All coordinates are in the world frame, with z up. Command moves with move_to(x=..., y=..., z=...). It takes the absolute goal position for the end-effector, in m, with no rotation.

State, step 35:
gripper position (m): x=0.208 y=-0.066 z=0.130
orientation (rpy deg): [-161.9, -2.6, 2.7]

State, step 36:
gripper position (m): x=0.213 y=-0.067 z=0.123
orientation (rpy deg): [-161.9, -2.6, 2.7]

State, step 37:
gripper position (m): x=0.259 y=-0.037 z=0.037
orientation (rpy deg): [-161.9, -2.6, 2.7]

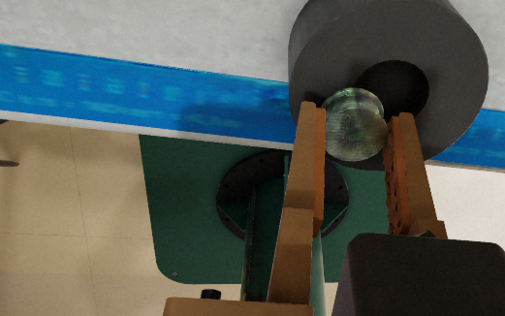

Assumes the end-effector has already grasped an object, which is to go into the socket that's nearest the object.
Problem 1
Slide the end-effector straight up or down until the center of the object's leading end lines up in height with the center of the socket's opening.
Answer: move_to(x=0.259, y=-0.037, z=0.035)
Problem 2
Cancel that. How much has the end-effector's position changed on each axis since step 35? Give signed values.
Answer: x=0.051 y=0.029 z=-0.093
